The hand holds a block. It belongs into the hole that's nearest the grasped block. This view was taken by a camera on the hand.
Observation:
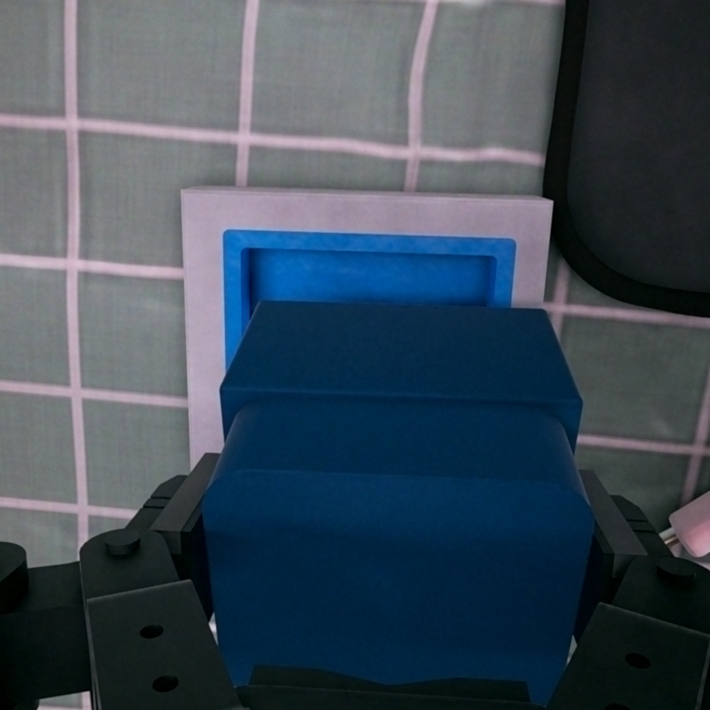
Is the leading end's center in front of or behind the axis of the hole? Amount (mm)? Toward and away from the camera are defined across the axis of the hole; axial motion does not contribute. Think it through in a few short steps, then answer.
Leading end at [396, 425], hole at [364, 374]
Gap along the axis ≈ 19.8 mm
Pushed straight in, it lands at [395, 398]
Its miss has a component of 23.6 px away from the viewer
Scale that way ≈ 3.61 px/mm
Offset = 23.6 / 3.61 = 6.5 mm
So: behind, 6.5 mm
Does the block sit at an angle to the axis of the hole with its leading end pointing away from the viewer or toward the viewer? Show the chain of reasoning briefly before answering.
Leading end at [396, 425]
50 mm back along its center line: [392, 579]
If it were straight, that would be at [402, 530]
The difference has a component of 52.4 px away from the viewer
At about 5.07 px/mm, that's 52.4 / 5.07 = 10.3 mm
Its rear end leans asin(10.3 / 50) = 12° that way, so its leading end points toward the viewer
So: toward
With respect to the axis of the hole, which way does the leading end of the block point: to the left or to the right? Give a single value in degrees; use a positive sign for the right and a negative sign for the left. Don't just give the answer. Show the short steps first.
Leading end at [396, 425]
50 mm back along its center line: [392, 579]
If it were straight, that would be at [402, 530]
The difference has a component of 9.3 px to the left
At about 5.72 px/mm, that's 9.3 / 5.72 = 1.6 mm
Its rear end leans asin(1.6 / 50) = 2° that way, so its leading end points to the right
So: 2
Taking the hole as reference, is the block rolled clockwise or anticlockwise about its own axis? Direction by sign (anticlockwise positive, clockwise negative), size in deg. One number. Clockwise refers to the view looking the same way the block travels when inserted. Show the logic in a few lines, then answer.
Across its leading end, its midline runs from [264, 420] to [530, 430]
Matched to the hole, that would run from [264, 418] to [530, 432]
So it's rolled about 1° anticlockwise
So: 1
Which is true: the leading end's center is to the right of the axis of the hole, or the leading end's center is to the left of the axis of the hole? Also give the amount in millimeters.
right, 8.1 mm
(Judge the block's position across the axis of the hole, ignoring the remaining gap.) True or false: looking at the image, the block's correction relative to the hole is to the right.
False
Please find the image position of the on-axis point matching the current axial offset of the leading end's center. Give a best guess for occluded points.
[362, 399]
